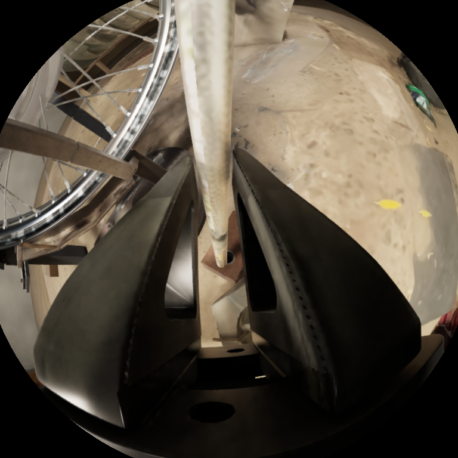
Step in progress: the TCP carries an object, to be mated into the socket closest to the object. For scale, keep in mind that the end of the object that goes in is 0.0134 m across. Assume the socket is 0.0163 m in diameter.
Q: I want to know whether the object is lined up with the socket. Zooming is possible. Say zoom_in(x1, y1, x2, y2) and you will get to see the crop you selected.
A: zoom_in(170, 200, 270, 300)
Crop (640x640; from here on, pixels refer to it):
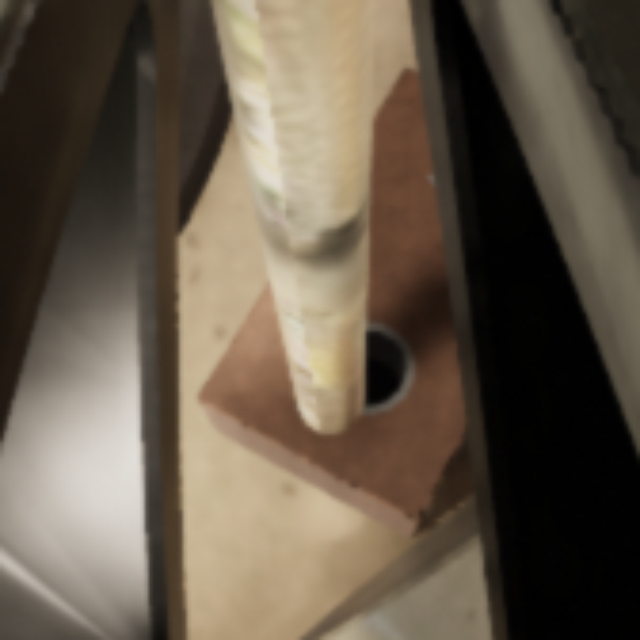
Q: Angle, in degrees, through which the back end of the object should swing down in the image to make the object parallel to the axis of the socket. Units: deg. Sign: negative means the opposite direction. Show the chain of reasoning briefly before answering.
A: Leading end at (331, 401)
50 mm back along its center line: (325, 331)
If it were straight, that would be at (322, 328)
The difference has a component of 3.3 px down in the image
At about 5.94 px/mm, that's 3.3 / 5.94 = 0.6 mm
Its back end leans asin(0.6 / 50) = 1° that way, so its leading end points up in the image
Answer: -1
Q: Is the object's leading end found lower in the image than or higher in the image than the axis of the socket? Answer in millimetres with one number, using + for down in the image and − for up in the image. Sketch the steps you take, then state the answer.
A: Leading end at (331, 401), socket at (366, 367)
Gap along the axis ≈ 1.0 mm
Pushed straight in, it lands at (331, 402)
Its miss has a component of 35.4 px down in the image
Scale that way ≈ 4.69 px/mm
Offset = 35.4 / 4.69 = 7.5 mm
Answer: 7.5
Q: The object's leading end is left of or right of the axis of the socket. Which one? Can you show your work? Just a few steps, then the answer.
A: Leading end at (331, 401), socket at (366, 367)
Gap along the axis ≈ 1.0 mm
Pushed straight in, it lands at (331, 402)
Its miss has a component of 35.2 px left
Scale that way ≈ 4.87 px/mm
Offset = 35.2 / 4.87 = 7.2 mm
Answer: left
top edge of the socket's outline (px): (366, 329)
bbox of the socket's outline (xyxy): [327, 330, 406, 405]
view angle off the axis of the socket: 15 degrees
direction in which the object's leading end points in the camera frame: [-0.02, 0.41, 0.91]
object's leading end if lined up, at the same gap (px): (366, 366)
